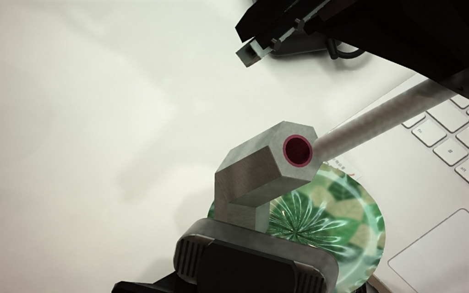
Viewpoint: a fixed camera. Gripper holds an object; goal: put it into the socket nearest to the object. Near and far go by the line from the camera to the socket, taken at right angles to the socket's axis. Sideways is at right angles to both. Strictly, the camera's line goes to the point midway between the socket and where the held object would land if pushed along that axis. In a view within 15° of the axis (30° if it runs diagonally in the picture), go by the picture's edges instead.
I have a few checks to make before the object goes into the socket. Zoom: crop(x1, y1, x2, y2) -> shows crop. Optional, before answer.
crop(260, 110, 380, 230)
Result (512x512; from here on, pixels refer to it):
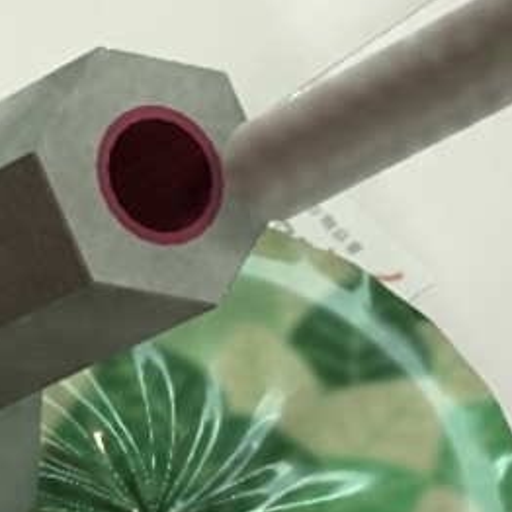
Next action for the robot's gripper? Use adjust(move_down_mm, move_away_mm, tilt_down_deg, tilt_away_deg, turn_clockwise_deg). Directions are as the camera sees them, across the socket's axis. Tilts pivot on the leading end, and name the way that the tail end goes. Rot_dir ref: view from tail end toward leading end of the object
adjust(-4.8, -1.2, 1, -1, 0)
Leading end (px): (268, 170)
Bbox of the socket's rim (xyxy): [108, 118, 212, 232]
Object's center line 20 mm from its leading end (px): (364, 119)
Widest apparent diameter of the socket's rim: 119 px
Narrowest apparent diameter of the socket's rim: 100 px
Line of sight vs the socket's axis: 32.3°
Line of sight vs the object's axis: 34.4°
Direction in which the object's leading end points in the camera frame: [-0.45, 0.27, 0.85]
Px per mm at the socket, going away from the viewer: 7.8
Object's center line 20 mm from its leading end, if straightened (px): (362, 123)
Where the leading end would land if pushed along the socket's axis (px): (188, 210)
